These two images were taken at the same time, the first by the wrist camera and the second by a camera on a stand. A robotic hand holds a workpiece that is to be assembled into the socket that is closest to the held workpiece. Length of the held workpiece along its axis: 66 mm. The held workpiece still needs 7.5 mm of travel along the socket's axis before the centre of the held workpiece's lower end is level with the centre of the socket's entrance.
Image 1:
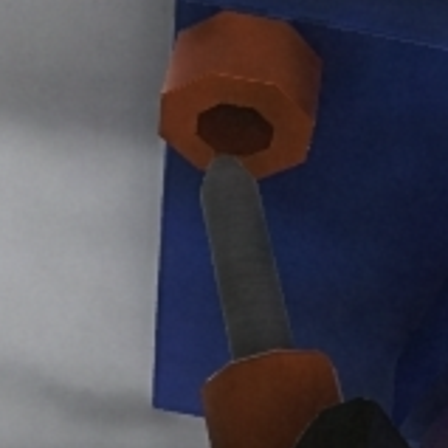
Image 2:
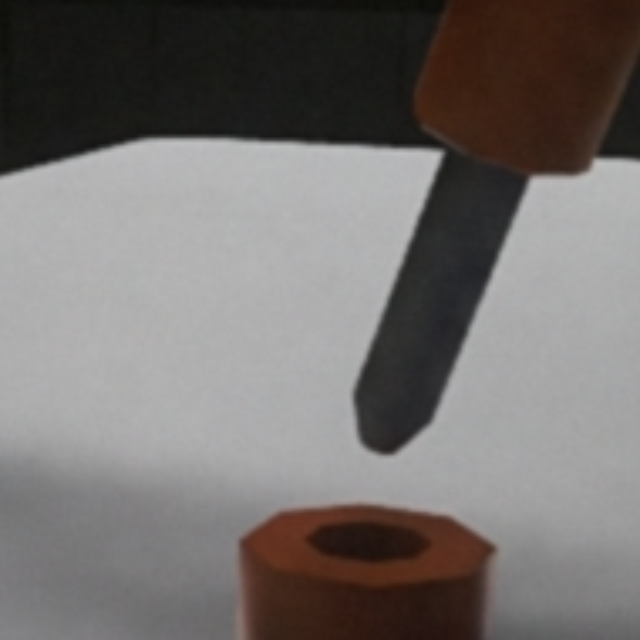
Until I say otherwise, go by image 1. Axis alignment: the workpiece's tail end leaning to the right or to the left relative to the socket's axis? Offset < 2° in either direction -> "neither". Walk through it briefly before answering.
Leading end at (222, 161)
30 mm back along its center line: (271, 392)
If it were straight, that would be at (178, 385)
The difference has a component of 94.2 px to the right
At about 9.46 px/mm, that's 94.2 / 9.46 = 10.0 mm
Its tail end leans asin(10.0 / 30) = 19° that way, so its leading end points to the left
Answer: Right
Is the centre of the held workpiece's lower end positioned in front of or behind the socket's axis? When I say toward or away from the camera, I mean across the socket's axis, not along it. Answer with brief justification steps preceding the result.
Image 1: leading end at (222, 161), socket at (234, 130)
Image 2: leading end at (376, 446), socket at (368, 541)
Let g be the gap along the axis, d the offset away from image 1's camera, and s the offset to the right in image 1
s ≈ -0.7 mm
In image 1 it looks 4.0 mm out along the axis: 0.77 g + 0.64 d = 4.0
In image 2 it looks 8.0 mm out along the axis: 0.95 g - 0.3 d - 0.12 s = 8.0
Solving: g = 7.5 mm, d = -2.7 mm
Answer: In front
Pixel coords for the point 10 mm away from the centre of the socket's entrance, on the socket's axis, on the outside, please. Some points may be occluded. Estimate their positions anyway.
(222, 191)
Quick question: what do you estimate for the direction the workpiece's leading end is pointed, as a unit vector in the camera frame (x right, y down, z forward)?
[-0.19, -0.83, 0.52]
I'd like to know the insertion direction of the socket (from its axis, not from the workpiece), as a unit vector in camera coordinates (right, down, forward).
[0.13, -0.78, 0.61]
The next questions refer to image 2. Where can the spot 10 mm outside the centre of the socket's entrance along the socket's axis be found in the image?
(373, 426)
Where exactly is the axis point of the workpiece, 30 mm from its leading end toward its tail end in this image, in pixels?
(507, 113)
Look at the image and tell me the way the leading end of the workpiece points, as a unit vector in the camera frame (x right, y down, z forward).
[-0.29, 0.84, 0.45]
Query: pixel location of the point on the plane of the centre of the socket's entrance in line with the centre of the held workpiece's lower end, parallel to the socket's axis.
(372, 530)
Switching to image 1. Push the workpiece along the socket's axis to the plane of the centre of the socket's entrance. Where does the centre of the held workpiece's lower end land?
(232, 115)
